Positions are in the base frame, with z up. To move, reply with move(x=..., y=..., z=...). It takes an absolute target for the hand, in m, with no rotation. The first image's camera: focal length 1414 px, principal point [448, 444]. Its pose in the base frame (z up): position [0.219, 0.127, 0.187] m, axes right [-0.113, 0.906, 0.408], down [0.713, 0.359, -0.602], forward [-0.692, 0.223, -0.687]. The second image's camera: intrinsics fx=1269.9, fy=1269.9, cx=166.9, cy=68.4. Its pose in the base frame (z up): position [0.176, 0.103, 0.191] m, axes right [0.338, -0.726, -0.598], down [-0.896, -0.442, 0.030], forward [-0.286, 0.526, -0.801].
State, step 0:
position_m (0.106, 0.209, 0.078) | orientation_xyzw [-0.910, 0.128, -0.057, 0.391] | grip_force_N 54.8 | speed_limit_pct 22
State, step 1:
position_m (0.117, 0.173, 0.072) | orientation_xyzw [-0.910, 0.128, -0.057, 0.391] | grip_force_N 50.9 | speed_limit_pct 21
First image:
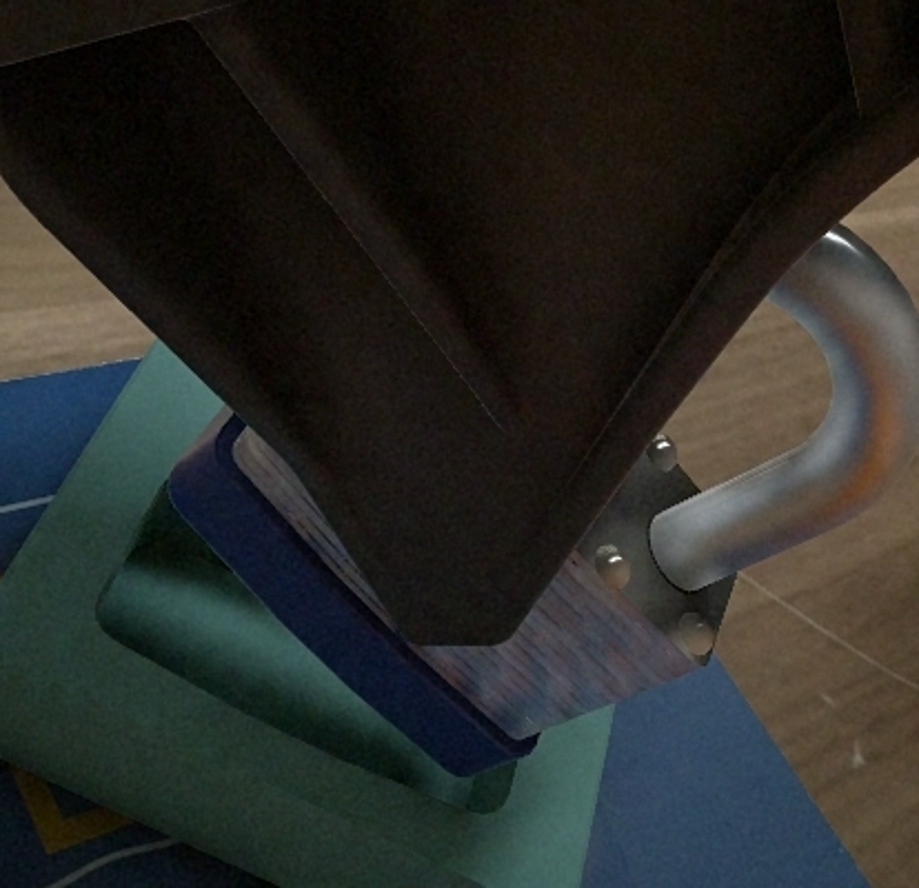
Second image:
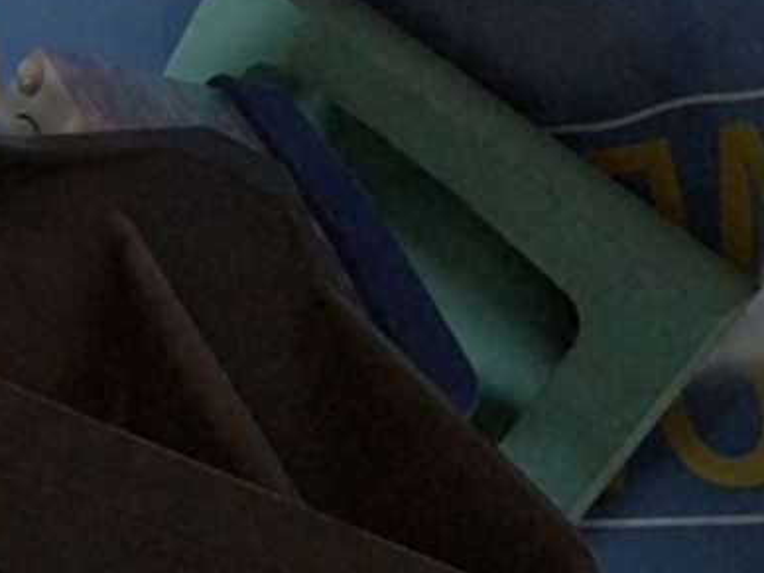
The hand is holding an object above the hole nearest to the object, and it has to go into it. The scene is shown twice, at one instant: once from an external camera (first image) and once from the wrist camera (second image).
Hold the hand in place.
move(x=0.117, y=0.173, z=0.072)

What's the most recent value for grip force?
50.9 N

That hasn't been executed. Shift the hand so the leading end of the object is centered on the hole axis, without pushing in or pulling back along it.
move(x=0.119, y=0.174, z=0.072)
